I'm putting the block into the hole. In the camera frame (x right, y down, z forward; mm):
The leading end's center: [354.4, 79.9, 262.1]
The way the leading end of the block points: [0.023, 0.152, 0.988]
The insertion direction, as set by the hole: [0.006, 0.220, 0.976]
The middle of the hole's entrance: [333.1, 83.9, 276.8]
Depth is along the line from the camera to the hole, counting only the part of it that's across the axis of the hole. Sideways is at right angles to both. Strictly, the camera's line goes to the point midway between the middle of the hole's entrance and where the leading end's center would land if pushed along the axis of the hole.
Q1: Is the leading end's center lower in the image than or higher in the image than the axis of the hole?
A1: Higher
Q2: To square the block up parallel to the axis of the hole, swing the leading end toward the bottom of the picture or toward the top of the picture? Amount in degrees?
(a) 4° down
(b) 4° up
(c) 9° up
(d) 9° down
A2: a
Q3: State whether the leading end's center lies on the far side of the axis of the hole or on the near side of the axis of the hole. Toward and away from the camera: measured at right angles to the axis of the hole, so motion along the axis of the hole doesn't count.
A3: Far side
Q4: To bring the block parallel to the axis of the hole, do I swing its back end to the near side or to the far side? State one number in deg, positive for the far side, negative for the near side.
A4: 1
